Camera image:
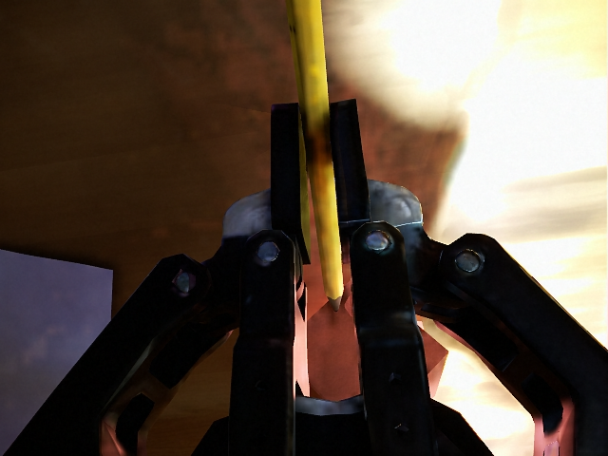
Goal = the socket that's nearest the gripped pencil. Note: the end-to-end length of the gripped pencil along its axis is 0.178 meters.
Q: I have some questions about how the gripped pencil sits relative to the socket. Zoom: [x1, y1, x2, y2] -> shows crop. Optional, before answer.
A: [300, 240, 440, 380]
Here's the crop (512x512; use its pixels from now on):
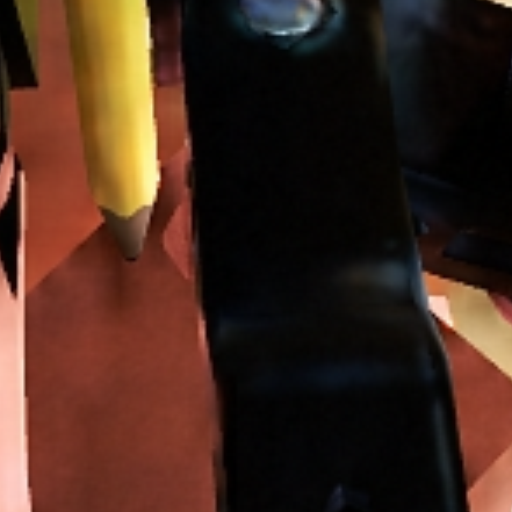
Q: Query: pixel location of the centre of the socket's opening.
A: [215, 237]
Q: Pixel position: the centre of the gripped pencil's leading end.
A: [131, 256]
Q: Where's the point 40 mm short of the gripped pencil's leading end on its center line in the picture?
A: [110, 61]
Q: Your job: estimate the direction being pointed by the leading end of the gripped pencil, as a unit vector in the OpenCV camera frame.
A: [0.10, 0.59, 0.80]
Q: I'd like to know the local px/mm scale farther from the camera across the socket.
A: 8.1
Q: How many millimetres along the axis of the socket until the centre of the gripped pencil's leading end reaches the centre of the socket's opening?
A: 1.2 mm
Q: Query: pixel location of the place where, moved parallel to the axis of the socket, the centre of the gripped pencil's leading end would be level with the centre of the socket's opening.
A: [131, 260]
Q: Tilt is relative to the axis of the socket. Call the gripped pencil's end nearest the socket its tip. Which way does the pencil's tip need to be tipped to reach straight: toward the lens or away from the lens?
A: Away from the lens, by 4°.
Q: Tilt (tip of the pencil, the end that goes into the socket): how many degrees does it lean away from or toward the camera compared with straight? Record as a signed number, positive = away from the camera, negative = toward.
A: -4°
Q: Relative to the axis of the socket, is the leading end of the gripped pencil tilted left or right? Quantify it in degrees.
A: Left, 1°
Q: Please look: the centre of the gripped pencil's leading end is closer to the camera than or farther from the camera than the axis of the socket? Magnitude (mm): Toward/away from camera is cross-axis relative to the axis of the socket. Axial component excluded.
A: Closer, 1.9 mm
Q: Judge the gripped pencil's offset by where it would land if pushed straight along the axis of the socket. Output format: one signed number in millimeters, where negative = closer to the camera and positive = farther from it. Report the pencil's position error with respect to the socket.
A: -1.9
